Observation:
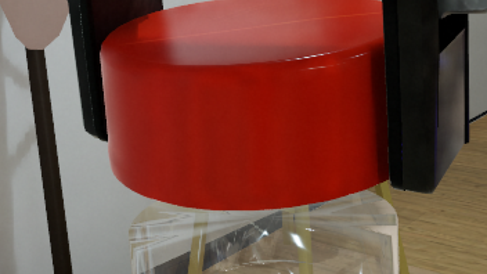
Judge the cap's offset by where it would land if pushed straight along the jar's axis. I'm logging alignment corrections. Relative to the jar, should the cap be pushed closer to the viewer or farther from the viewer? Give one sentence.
It should be pushed farther from the viewer.
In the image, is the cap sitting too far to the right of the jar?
Yes
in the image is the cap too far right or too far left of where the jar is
too far right
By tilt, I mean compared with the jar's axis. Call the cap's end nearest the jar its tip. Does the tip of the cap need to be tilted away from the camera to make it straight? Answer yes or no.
no
